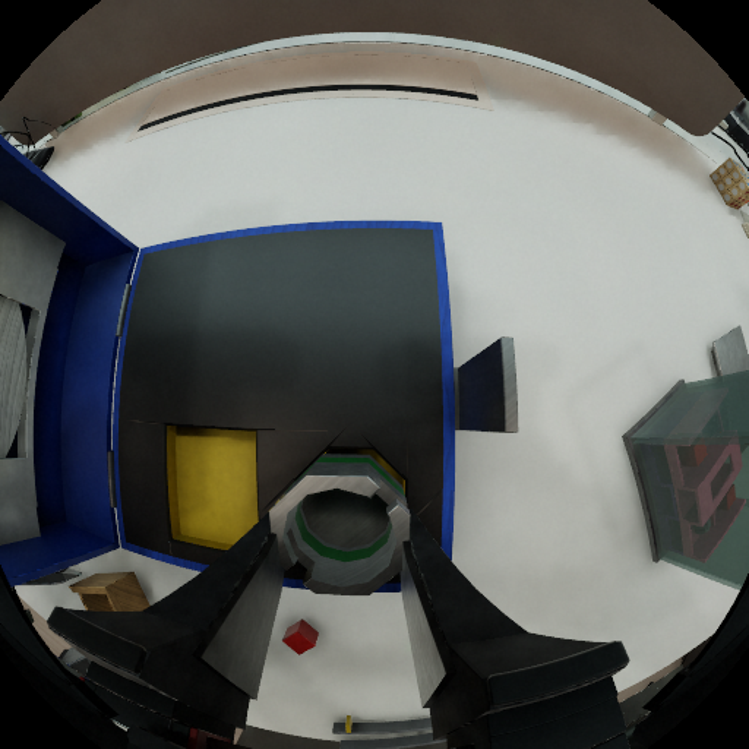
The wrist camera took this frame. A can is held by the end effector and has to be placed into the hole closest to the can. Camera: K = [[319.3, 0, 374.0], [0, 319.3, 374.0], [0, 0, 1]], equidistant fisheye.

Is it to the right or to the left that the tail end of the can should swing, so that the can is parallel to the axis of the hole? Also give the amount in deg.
Left, 2 degrees
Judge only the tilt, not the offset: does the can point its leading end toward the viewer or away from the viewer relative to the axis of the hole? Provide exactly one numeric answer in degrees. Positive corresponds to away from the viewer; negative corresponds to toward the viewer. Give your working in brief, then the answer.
If it were straight, the can would be seen about 16° from end-on
It's seen about 22° from end-on
Its tail end leans 22 - 16 = 6° away from the viewer, so its leading end points toward the viewer
Final answer: -6
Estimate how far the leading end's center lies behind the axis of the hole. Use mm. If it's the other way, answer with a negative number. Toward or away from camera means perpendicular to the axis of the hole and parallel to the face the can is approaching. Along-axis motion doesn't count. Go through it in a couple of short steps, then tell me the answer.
Leading end at (347, 506), hole at (350, 503)
Gap along the axis ≈ 6.0 mm
Pushed straight in, it lands at (348, 502)
Its miss has a component of 0.0 px toward the viewer
Scale that way ≈ 2.36 px/mm
Offset = 0.0 / 2.36 = 0.0 mm
Final answer: 0.0
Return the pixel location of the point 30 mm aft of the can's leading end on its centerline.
(338, 541)
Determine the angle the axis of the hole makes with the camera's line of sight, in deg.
15 degrees
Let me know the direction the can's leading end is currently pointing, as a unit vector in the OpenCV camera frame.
[0.00, 0.04, 1.00]
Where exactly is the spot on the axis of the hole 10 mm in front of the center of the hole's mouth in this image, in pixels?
(348, 509)
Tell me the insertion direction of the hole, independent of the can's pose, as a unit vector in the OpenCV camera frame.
[0.01, 0.15, 0.99]
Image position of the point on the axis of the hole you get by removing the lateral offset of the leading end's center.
(348, 506)
